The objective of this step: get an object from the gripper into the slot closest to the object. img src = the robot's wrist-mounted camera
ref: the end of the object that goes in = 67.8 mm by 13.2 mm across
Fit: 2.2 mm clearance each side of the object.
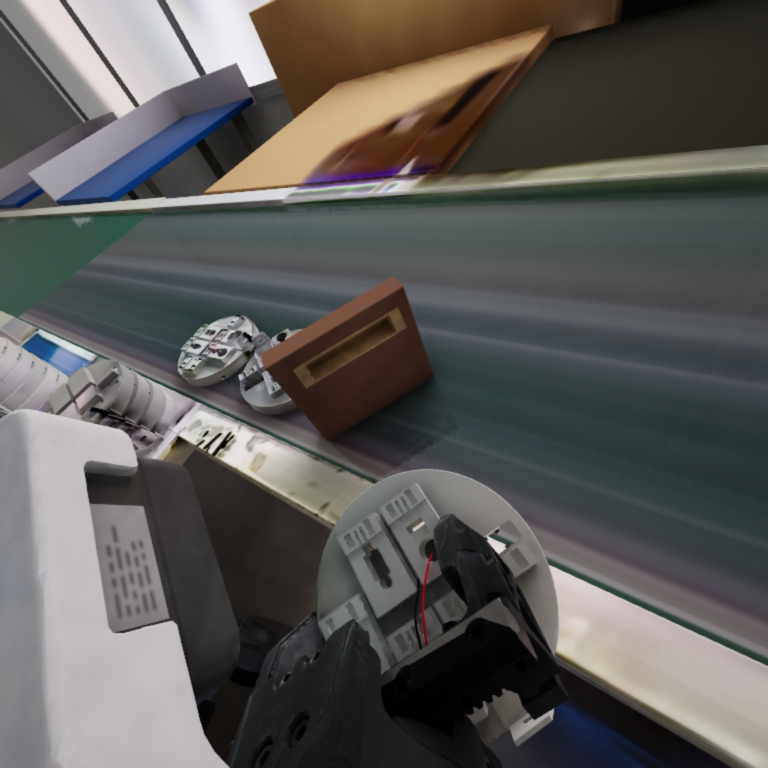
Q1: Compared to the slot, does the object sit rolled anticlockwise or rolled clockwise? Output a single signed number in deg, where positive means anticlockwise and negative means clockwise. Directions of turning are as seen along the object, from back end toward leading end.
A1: 6

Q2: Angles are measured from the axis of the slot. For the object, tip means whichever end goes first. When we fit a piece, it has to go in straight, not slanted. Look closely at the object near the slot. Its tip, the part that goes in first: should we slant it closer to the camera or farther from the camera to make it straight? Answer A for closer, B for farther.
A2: B

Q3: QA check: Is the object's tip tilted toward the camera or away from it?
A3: The tip is tilted 13° toward the camera.
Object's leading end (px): [371, 489]
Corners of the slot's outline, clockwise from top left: [303, 366], [389, 314], [396, 331], [314, 381]
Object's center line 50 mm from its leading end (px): [425, 583]
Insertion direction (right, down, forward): [-0.42, -0.60, 0.68]
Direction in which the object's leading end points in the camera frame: [-0.50, -0.71, 0.49]
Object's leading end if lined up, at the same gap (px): [426, 459]
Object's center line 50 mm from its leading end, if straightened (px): [417, 582]
